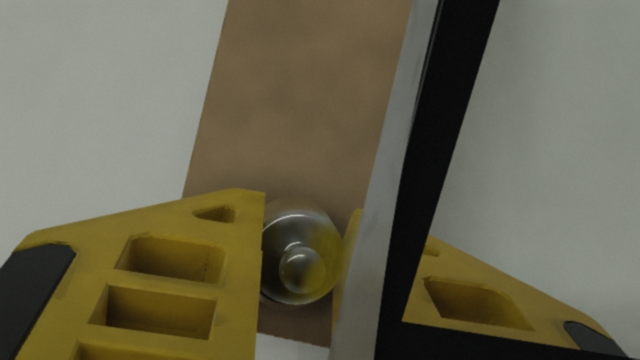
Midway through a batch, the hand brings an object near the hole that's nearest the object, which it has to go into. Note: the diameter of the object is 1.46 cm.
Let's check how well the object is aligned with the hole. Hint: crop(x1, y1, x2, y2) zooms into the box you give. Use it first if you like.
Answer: crop(160, 60, 390, 290)
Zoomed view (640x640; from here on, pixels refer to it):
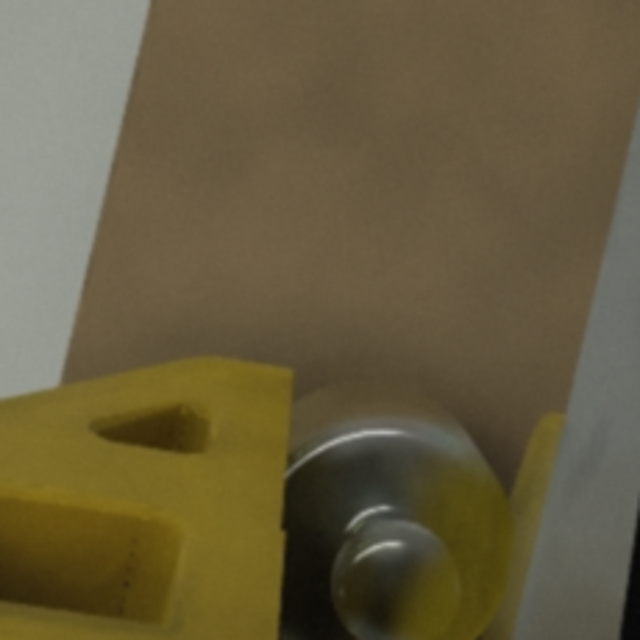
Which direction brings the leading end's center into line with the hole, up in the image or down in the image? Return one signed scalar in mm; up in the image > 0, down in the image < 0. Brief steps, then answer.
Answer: Leading end at (363, 498), hole at (352, 570)
Gap along the axis ≈ 5.7 mm
Pushed straight in, it lands at (362, 498)
Its miss has a component of 71.7 px up in the image
Scale that way ≈ 16.15 px/mm
Offset = 71.7 / 16.15 = 4.4 mm
Final answer: -4.4
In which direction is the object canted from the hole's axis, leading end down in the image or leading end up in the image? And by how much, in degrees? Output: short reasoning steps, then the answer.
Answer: Leading end at (363, 498)
20 mm back along its center line: (395, 588)
If it were straight, that would be at (364, 496)
The difference has a component of 91.8 px down in the image
At about 20.02 px/mm, that's 91.8 / 20.02 = 4.6 mm
Its back end leans asin(4.6 / 20) = 13° that way, so its leading end points up in the image
Final answer: Up, 13°
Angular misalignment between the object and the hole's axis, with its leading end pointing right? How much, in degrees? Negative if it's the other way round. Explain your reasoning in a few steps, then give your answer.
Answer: Leading end at (363, 498)
20 mm back along its center line: (395, 588)
If it were straight, that would be at (364, 496)
The difference has a component of 31.8 px right
At about 19.94 px/mm, that's 31.8 / 19.94 = 1.6 mm
Its back end leans asin(1.6 / 20) = 5° that way, so its leading end points left
Final answer: -5
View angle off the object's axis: 14°
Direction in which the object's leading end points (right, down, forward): [-0.12, -0.15, 0.98]
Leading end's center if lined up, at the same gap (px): (352, 573)
